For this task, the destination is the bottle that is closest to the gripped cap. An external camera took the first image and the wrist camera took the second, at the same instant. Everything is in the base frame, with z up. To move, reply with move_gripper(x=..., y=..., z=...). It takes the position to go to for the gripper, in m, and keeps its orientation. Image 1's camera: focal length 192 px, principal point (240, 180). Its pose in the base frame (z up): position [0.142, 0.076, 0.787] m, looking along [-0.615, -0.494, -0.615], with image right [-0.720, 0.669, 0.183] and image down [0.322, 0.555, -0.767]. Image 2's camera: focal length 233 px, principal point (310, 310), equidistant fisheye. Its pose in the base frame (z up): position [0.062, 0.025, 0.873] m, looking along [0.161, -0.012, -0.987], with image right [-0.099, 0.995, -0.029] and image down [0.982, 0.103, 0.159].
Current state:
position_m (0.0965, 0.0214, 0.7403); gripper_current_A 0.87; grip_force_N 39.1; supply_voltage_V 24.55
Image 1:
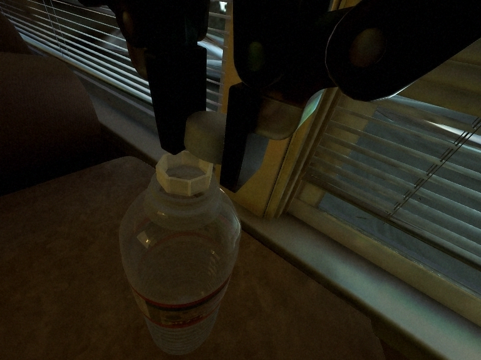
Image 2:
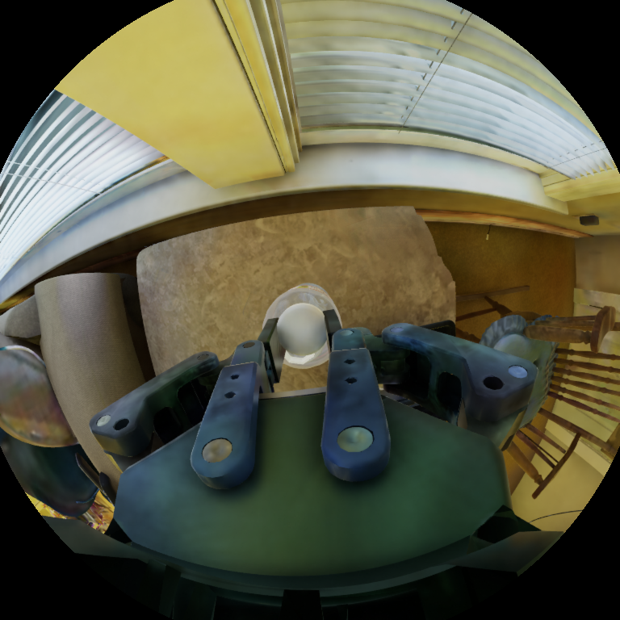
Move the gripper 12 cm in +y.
move_gripper(x=0.0965, y=0.1414, z=0.7403)
